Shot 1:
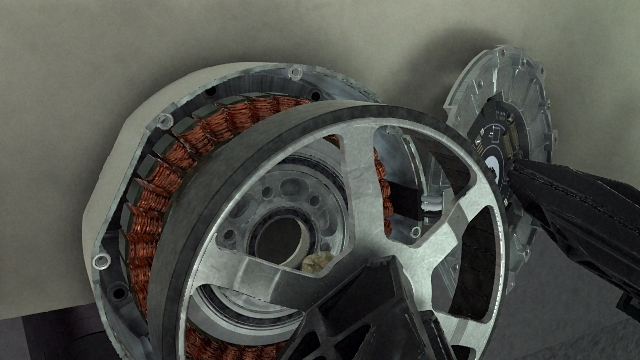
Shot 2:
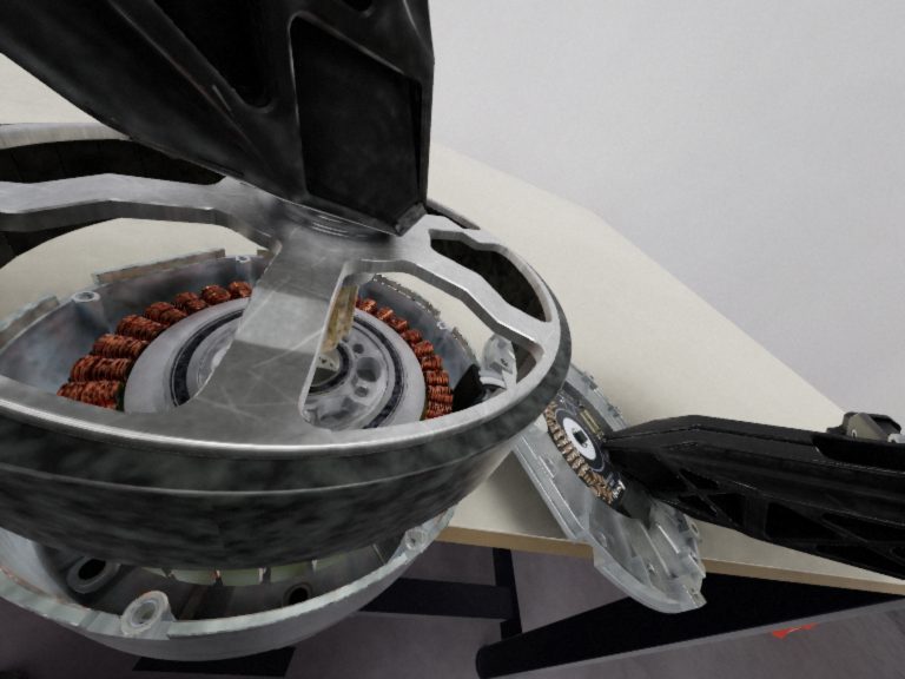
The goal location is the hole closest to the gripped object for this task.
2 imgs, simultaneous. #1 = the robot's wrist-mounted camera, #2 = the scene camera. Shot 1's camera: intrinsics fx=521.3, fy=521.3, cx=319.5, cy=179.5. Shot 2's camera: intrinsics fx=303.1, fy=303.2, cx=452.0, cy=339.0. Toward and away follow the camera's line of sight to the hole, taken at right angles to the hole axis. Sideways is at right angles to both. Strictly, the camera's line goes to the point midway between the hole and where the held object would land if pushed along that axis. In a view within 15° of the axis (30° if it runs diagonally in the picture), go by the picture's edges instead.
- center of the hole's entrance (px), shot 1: (283, 244)
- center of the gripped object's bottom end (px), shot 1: (312, 265)
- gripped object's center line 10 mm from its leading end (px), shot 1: (330, 279)
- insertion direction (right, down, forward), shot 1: [-0.48, -0.21, 0.85]
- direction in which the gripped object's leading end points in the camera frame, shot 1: [-0.47, -0.20, 0.86]
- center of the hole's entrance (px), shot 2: (306, 359)
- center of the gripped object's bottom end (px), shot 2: (322, 342)
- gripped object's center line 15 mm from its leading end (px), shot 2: (329, 283)
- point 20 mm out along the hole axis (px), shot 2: (313, 290)
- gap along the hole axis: 9.5 mm
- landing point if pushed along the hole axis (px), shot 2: (317, 372)
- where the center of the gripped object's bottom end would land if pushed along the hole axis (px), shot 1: (295, 253)

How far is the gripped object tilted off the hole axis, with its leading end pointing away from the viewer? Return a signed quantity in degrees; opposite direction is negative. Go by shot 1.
1.3

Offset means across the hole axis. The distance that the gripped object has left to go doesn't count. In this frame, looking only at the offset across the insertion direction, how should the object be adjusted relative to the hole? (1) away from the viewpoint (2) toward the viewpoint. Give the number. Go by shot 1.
2

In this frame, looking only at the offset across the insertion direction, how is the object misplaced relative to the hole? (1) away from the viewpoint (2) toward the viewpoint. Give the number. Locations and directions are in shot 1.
1

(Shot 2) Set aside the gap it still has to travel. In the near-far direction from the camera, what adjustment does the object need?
Move it farther from the camera.
